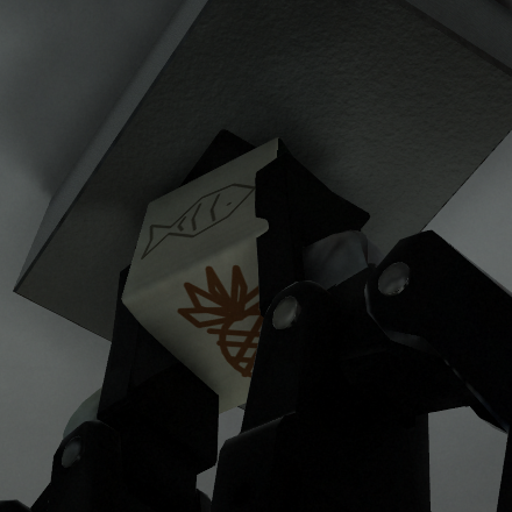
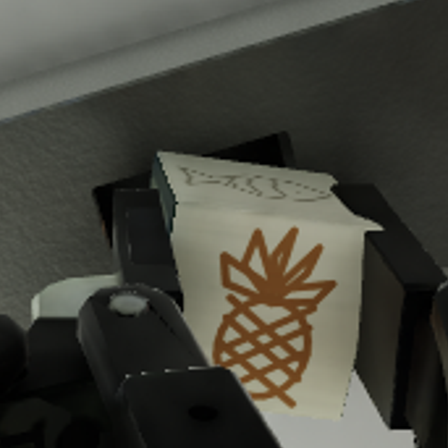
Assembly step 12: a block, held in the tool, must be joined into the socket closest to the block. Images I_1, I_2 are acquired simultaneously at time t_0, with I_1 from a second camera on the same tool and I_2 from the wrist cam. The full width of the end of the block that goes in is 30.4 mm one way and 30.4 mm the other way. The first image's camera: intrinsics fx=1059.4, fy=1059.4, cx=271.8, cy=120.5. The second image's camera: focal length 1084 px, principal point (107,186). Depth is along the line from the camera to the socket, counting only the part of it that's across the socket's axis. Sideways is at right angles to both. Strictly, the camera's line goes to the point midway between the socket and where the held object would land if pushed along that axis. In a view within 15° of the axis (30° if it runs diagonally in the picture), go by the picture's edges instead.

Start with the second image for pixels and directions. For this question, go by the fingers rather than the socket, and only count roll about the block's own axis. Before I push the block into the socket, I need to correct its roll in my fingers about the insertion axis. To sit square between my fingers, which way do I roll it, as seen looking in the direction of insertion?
Counterclockwise

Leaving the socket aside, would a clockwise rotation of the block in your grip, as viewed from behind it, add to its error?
Yes

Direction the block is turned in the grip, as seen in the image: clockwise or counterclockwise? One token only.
clockwise

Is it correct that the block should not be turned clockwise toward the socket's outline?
Yes

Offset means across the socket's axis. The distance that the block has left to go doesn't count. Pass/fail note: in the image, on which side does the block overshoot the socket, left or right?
Right

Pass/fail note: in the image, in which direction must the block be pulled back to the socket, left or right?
Left
